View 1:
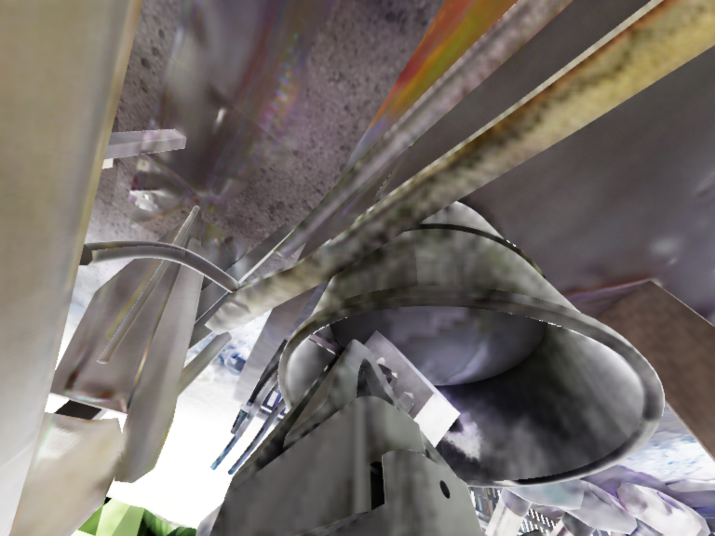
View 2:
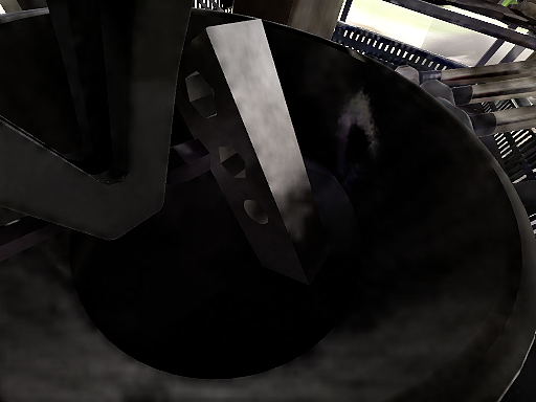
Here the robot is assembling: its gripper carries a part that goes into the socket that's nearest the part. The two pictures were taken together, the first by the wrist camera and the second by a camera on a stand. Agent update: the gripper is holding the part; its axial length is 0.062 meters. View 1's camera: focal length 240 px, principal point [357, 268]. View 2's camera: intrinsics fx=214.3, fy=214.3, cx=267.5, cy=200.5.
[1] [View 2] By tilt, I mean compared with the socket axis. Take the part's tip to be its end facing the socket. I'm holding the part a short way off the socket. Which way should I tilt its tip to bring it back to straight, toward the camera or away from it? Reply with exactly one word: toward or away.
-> toward
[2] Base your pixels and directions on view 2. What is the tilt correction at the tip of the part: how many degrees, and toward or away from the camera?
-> 6° toward the camera
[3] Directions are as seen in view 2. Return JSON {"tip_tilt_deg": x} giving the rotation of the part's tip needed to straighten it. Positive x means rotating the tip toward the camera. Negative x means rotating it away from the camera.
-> {"tip_tilt_deg": 6}
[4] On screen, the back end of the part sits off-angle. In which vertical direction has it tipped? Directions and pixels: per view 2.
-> Up
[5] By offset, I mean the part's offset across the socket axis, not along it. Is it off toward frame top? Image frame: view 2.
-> Yes
